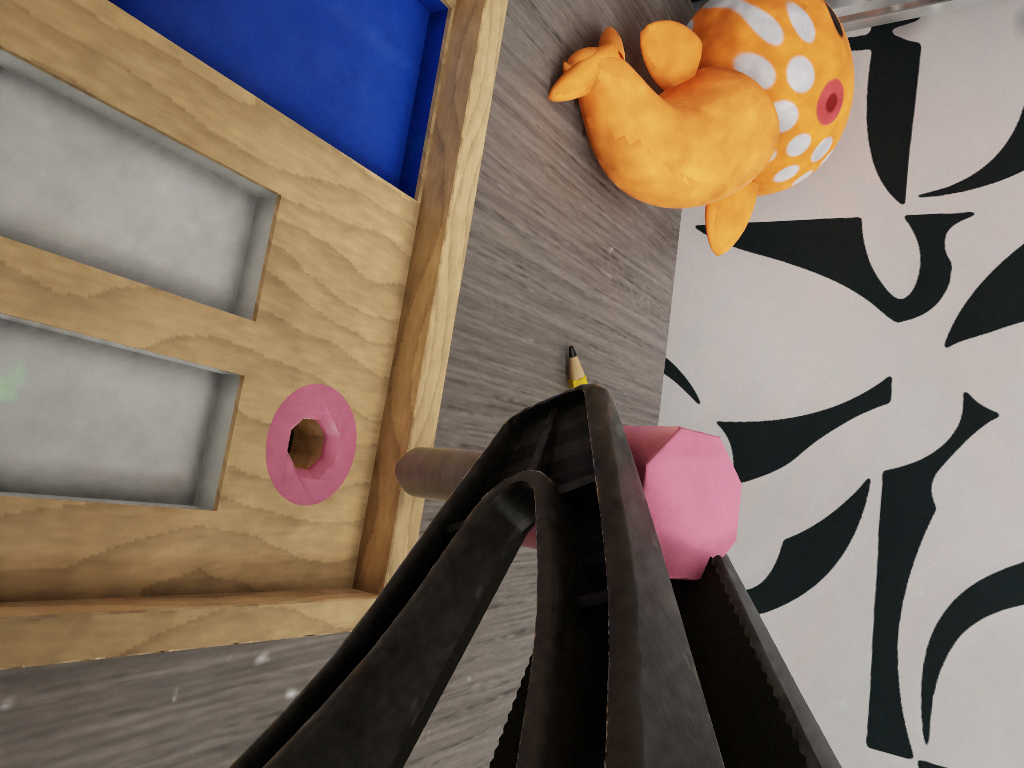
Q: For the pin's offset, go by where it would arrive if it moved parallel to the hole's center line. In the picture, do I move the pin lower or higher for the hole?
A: Move it higher in the picture.
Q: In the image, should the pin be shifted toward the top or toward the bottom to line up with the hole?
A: Toward the top
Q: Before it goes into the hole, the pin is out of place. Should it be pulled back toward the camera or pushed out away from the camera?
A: Pushed out
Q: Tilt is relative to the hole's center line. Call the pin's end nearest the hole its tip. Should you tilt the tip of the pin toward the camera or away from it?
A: toward
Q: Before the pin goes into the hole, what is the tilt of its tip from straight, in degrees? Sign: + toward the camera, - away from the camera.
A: -23°
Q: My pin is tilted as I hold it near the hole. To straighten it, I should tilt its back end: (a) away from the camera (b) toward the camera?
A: a
